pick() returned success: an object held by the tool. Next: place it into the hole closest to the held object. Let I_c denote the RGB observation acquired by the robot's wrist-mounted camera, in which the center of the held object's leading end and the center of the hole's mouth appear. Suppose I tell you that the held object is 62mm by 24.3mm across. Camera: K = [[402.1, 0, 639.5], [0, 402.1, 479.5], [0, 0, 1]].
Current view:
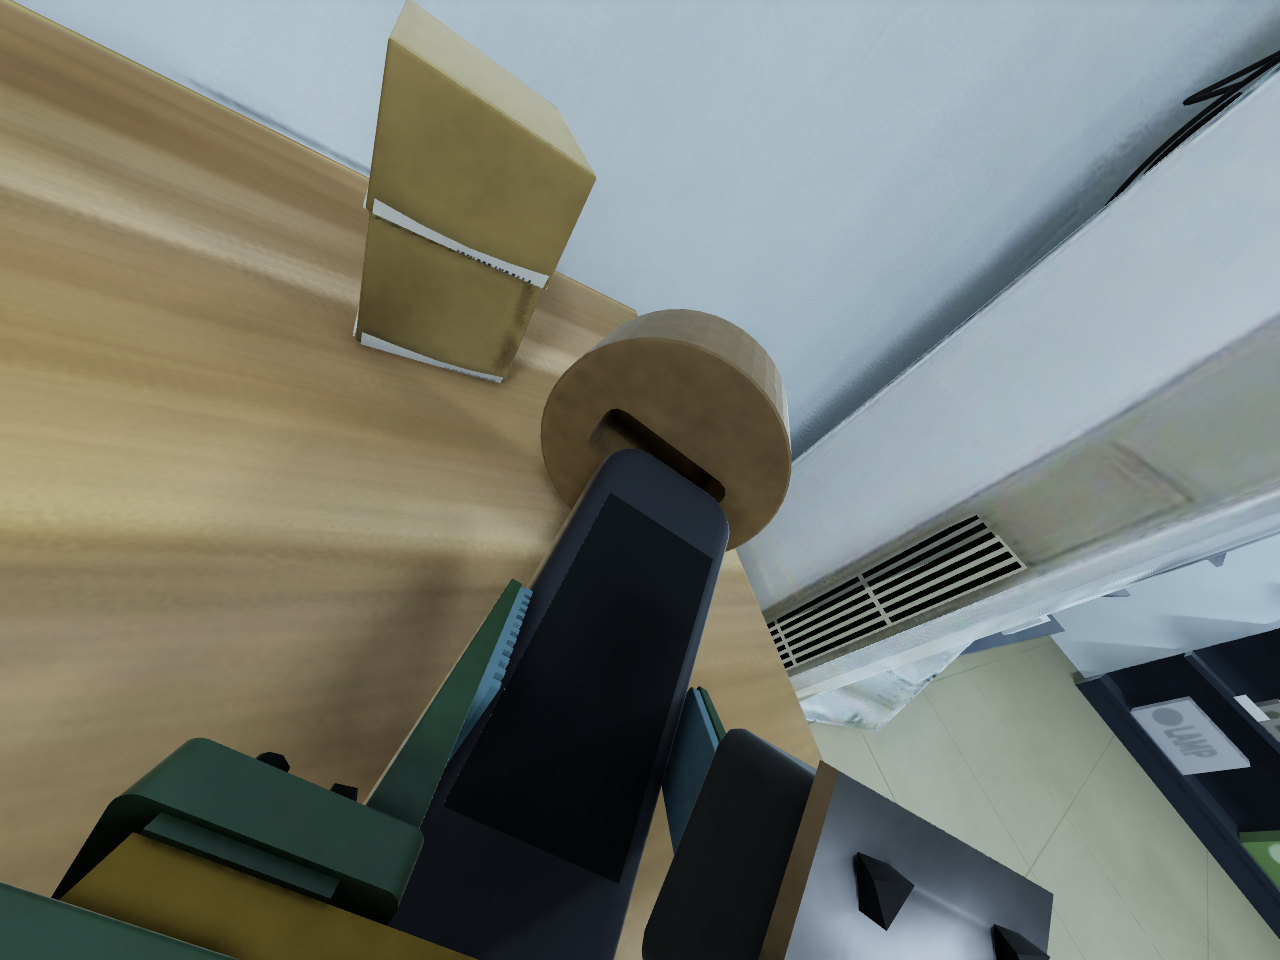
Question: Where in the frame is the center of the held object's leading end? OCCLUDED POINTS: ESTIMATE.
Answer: (670, 482)
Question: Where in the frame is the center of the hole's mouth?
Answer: (656, 467)
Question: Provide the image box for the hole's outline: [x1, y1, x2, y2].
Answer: [583, 402, 732, 524]
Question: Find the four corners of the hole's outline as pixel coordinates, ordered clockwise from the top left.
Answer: (613, 402), (732, 491), (694, 524), (583, 444)
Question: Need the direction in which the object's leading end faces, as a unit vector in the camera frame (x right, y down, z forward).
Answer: [0.35, -0.72, 0.60]
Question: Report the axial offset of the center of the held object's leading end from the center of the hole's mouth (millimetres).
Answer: 4.3 mm
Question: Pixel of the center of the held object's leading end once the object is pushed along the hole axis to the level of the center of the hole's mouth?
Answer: (672, 477)
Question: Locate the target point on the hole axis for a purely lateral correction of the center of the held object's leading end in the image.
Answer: (654, 472)
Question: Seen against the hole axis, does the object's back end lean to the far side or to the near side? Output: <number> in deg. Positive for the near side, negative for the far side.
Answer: -16
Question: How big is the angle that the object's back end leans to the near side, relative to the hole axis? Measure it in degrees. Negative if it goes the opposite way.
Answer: -16
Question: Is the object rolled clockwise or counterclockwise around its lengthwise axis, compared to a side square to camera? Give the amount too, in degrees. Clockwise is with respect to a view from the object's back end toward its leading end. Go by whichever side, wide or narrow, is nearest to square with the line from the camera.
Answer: clockwise, 18 degrees
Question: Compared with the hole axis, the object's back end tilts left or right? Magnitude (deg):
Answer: left, 2 degrees
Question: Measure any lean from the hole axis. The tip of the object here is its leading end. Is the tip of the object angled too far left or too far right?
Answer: Too far right
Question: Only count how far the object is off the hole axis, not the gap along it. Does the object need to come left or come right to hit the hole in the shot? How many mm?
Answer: Left, 8.3 mm
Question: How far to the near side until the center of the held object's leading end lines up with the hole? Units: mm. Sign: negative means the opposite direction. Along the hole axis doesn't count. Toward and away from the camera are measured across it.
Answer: 1.8
